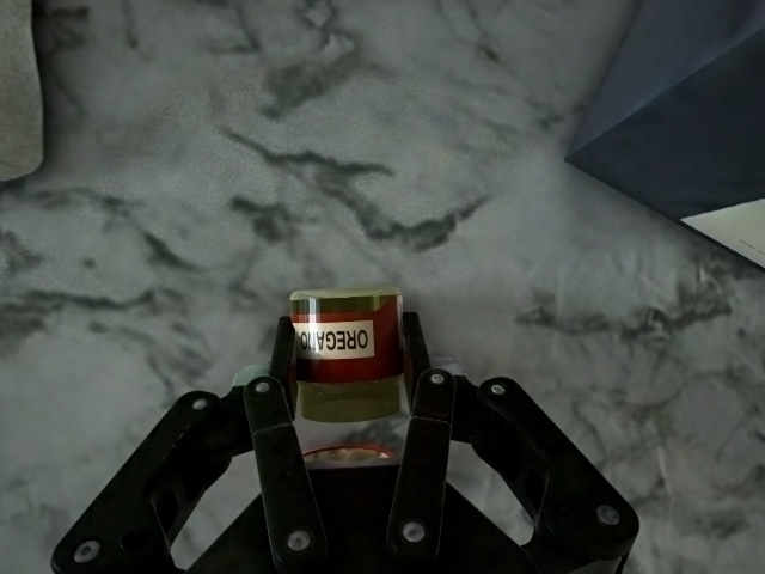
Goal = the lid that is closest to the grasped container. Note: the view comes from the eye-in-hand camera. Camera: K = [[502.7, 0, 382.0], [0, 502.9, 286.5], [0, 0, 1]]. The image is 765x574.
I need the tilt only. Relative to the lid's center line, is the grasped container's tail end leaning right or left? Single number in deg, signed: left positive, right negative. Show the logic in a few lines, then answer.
Leading end at [351, 409]
30 mm back along its center line: [347, 334]
If it were straight, that would be at [348, 334]
The difference has a component of 1.2 px left
At about 2.5 px/mm, that's 1.2 / 2.5 = 0.5 mm
Its tail end leans asin(0.5 / 30) = 1° that way, so its leading end points right
Answer: 1
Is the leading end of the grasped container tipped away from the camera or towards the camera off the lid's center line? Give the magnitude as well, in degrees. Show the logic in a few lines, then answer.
If it were straight, the grasped container would be seen about 79° from end-on
It's seen about 77° from end-on
Its tail end leans 79 - 77 = 2° towards the camera, so its leading end points away from the camera
Answer: Away, 2 deg
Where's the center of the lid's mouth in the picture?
[342, 460]
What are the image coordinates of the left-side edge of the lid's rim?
[290, 463]
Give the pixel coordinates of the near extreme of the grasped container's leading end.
[352, 422]
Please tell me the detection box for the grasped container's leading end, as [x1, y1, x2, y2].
[300, 398, 401, 423]
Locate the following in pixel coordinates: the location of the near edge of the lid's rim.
[342, 477]
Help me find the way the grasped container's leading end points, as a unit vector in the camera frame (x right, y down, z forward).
[0.05, 1.00, -0.01]
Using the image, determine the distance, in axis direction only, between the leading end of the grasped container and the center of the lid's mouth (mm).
19.6 mm
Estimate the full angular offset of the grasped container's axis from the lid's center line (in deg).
2 deg
